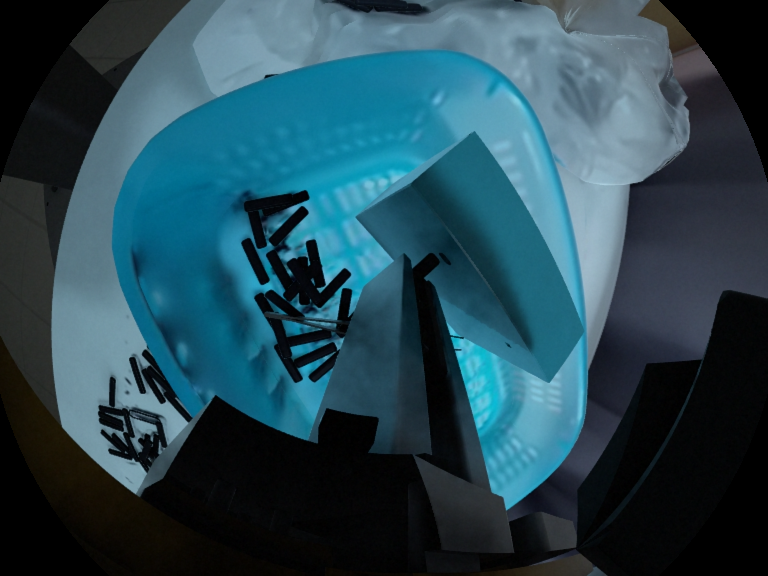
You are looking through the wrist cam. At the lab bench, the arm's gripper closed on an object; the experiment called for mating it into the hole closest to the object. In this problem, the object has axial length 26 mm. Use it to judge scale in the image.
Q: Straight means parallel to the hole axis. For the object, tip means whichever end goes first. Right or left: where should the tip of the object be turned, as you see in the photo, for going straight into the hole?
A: left
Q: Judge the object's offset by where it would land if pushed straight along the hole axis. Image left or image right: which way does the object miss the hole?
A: Image left
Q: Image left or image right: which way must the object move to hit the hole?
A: Image right
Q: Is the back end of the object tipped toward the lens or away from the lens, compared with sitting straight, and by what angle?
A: Away from the lens, 15°
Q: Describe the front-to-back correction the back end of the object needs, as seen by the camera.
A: Leaning toward the camera
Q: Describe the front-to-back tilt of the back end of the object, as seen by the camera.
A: Leaning away from the camera
